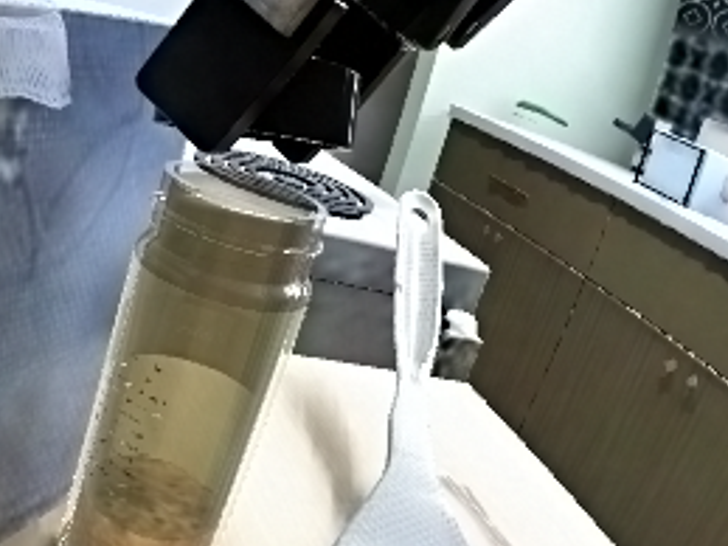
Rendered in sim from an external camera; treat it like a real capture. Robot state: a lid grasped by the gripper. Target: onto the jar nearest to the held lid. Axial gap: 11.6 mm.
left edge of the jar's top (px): (164, 163)
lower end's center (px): (253, 136)
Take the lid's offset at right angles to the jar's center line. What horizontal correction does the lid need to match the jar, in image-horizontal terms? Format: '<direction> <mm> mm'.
right 1.6 mm
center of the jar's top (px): (246, 187)
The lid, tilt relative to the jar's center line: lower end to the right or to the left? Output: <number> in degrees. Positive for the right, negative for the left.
+8
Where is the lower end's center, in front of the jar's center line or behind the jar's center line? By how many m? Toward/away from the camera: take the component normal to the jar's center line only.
Unclear from this view: probably between 0.0120 m in front and 0.0010 m behind. I'd look again from closer, or from another side.
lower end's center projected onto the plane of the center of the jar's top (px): (238, 189)
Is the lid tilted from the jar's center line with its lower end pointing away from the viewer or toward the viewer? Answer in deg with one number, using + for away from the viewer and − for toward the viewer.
-10
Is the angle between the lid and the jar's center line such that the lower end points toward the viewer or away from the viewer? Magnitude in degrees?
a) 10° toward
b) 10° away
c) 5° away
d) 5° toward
a
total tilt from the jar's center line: 13°
